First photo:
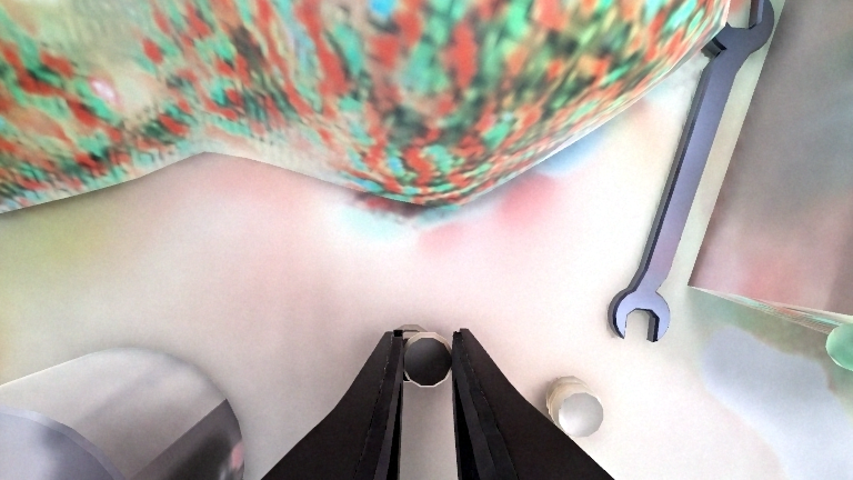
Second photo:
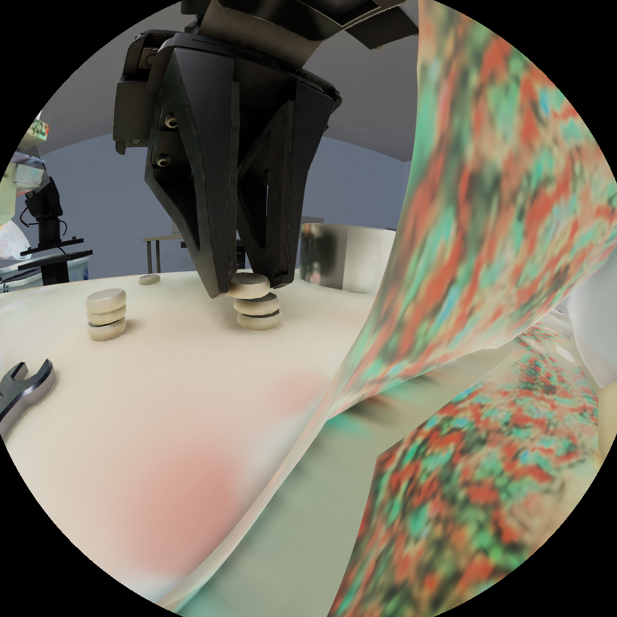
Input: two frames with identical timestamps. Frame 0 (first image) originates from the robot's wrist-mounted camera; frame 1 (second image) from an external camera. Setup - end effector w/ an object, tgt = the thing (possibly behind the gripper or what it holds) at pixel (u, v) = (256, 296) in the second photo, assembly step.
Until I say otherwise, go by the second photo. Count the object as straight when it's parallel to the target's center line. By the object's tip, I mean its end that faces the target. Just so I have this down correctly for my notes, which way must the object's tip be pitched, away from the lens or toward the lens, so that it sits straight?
Toward
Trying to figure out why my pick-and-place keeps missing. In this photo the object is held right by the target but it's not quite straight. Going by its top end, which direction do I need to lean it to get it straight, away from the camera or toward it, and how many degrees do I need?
Away from the camera, 4°
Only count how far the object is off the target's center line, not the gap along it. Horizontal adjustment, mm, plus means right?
4 mm
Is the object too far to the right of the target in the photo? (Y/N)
N
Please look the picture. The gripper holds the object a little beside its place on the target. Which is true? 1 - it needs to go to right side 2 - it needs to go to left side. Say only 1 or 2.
1
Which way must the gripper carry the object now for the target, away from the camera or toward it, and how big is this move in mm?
Away from the camera, 4 mm.
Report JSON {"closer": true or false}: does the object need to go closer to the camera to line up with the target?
{"closer": false}
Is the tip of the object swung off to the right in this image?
No.
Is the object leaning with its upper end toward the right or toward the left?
Its upper end is leaning toward the right.
